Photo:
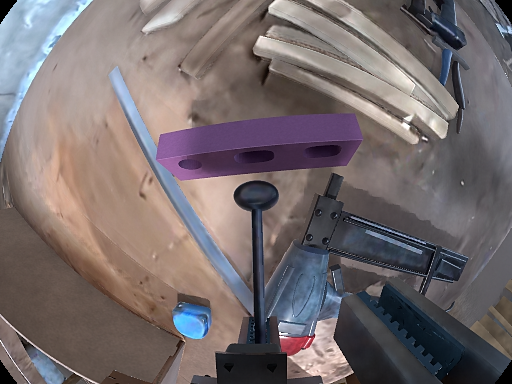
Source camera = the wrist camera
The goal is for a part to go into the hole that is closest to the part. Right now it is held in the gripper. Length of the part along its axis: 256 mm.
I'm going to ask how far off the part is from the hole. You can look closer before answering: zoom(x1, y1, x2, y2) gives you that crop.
zoom(100, 110, 370, 380)
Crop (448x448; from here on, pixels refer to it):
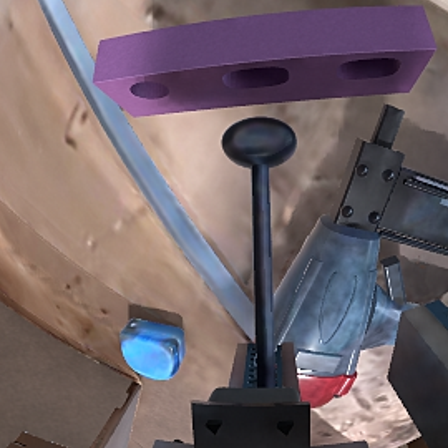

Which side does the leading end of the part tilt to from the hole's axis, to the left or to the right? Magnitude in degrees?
1° right

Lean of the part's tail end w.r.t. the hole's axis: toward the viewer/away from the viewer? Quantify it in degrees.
4° toward

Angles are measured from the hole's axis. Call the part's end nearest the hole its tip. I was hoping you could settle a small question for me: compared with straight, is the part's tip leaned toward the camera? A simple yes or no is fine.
No

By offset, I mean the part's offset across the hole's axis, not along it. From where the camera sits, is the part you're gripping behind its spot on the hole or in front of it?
In front

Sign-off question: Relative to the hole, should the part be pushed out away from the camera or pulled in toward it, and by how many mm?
Out away from the camera, 12.8 mm

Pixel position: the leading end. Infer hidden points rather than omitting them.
[258, 120]

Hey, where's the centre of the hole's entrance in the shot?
[256, 78]

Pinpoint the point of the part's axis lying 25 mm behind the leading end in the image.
[259, 165]

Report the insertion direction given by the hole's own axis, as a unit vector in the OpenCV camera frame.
[-0.05, -0.95, 0.31]

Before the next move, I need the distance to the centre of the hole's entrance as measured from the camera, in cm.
21.2 cm

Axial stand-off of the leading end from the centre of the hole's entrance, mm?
32.0 mm

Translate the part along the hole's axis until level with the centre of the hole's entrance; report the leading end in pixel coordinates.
[255, 68]
